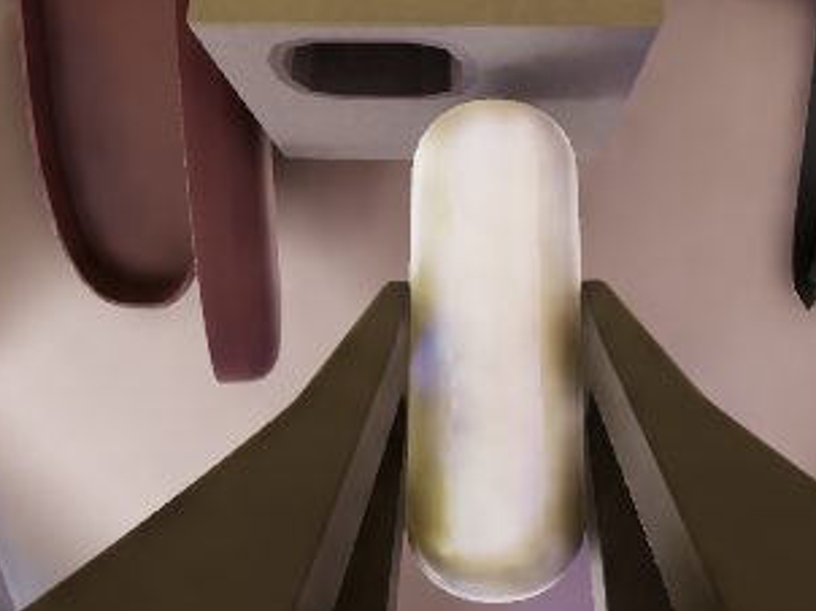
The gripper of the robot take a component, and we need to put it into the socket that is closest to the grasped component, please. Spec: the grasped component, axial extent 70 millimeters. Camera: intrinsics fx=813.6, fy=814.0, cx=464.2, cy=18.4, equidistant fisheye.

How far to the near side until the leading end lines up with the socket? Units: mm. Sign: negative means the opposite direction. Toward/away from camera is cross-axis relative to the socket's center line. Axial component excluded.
5

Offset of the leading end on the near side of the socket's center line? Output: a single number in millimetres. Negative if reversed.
-5

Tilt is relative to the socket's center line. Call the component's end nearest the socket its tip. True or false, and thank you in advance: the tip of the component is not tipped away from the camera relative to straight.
False

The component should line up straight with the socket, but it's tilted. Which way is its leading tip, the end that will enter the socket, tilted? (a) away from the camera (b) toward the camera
a
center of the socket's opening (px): (373, 71)
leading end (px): (493, 106)
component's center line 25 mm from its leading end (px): (495, 273)
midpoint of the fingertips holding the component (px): (495, 314)
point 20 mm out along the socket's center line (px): (365, 208)
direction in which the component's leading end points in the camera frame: [0.00, -0.88, 0.47]
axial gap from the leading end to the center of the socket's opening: 3 mm
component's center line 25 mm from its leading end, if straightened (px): (494, 274)
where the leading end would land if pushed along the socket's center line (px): (493, 88)
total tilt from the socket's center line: 2°
